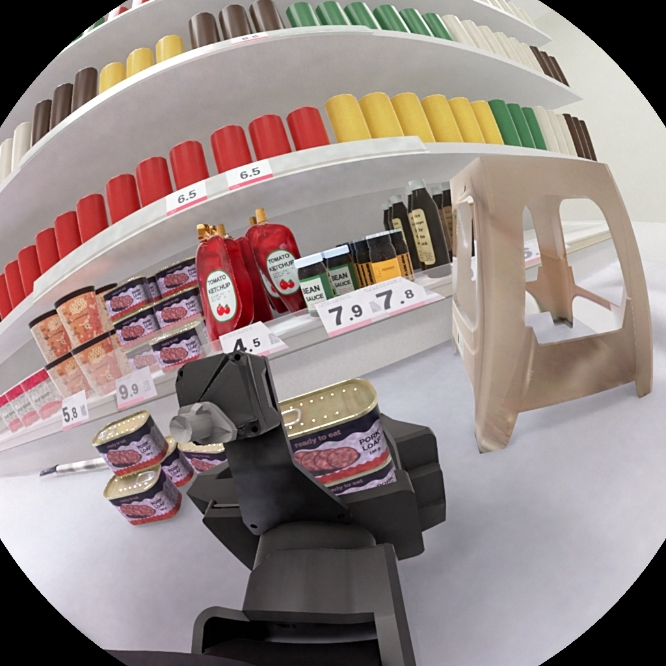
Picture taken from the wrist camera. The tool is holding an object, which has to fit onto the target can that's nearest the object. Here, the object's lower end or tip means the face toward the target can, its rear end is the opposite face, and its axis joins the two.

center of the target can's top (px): (336, 457)
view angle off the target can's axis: 48°
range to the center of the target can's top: 24.8 cm
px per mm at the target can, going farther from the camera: 0.7
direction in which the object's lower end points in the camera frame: [0.30, 0.92, 0.26]
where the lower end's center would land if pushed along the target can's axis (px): (335, 463)
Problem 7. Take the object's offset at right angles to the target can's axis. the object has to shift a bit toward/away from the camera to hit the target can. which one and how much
away, 6 mm
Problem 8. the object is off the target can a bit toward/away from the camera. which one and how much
toward, 6 mm
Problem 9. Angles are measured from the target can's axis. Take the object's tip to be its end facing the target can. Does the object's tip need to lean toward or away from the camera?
It needs to lean away from the camera.
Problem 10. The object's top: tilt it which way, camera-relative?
Toward the camera.
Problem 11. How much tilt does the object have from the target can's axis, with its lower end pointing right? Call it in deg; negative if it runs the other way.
1
